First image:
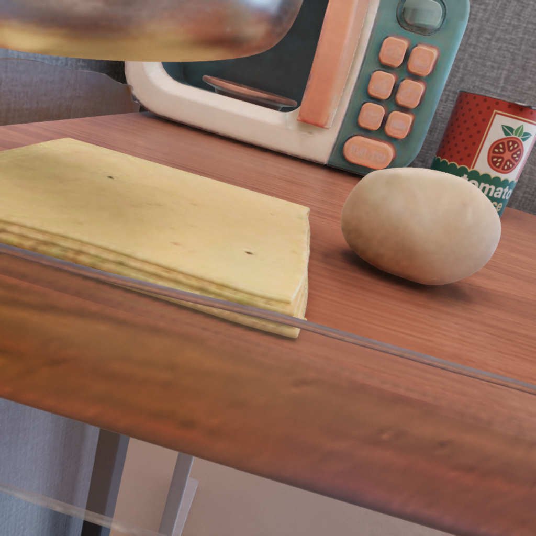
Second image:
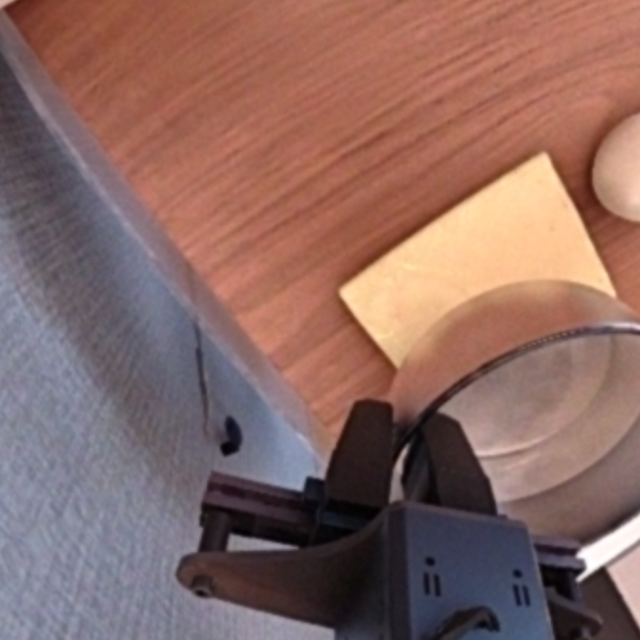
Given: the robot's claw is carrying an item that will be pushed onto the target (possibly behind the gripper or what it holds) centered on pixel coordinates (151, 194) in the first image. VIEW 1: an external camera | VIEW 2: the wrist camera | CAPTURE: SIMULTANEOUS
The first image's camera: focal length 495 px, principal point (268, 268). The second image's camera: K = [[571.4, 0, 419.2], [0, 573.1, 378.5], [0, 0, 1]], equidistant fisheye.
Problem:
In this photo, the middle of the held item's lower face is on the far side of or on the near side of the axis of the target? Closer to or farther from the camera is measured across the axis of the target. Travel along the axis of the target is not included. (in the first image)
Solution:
far side
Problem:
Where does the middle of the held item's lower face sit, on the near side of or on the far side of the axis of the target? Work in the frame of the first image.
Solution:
far side
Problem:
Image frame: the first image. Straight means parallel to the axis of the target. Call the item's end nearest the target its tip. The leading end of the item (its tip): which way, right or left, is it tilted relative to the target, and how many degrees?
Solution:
Right, 12°
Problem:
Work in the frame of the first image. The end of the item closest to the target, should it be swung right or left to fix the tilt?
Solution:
It should be swung left.
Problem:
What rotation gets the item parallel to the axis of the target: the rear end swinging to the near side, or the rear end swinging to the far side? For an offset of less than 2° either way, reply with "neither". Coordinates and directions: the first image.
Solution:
far side
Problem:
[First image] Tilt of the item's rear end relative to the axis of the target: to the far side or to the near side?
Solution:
near side
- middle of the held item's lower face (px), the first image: (123, 38)
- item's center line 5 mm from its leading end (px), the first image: (121, 19)
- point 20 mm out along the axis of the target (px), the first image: (162, 133)
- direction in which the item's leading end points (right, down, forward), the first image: [-0.08, 0.85, 0.52]
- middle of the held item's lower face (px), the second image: (511, 379)
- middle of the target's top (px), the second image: (501, 313)
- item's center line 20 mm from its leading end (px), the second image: (529, 415)
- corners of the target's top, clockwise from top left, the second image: (336, 295), (549, 151), (632, 330), (457, 454)
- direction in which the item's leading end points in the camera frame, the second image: [-0.21, -0.64, 0.74]
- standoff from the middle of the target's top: 43.7 mm
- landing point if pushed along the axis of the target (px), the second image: (474, 336)
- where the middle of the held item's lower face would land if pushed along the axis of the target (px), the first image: (101, 182)
